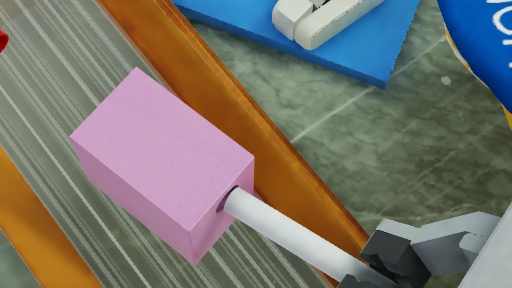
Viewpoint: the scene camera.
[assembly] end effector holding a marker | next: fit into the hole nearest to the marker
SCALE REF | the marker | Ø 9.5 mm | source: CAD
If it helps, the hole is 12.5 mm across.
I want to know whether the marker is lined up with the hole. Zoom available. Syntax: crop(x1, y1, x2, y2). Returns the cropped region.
crop(180, 148, 320, 288)
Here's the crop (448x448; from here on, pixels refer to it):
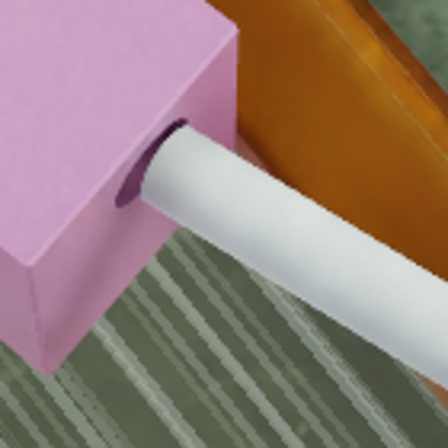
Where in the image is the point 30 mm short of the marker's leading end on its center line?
x=394, y=303
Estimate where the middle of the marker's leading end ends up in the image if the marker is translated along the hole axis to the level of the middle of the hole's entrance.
x=154, y=154
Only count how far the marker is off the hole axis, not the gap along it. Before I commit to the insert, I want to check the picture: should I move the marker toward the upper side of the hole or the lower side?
Move it toward the lower side in the picture.
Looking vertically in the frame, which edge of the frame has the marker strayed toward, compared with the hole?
The top edge
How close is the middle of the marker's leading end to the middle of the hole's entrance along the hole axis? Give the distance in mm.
1.7 mm
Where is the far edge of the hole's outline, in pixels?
x=160, y=170
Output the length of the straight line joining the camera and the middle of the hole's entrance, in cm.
34.1 cm
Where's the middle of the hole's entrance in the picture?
x=151, y=162
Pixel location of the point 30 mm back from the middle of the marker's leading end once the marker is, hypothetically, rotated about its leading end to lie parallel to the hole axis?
x=382, y=331
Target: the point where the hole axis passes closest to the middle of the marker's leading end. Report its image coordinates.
x=163, y=172
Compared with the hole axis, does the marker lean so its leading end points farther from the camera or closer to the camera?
Farther
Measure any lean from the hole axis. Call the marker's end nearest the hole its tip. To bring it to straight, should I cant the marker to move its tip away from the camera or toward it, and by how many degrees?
Tip toward the camera, 7°
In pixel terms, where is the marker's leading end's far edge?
x=178, y=172
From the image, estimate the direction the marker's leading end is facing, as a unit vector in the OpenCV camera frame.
[-0.81, -0.48, 0.33]
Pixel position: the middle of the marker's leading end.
x=166, y=163
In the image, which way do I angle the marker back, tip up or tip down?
Tip up
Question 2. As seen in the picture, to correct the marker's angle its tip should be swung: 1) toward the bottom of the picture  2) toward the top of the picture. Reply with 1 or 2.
2
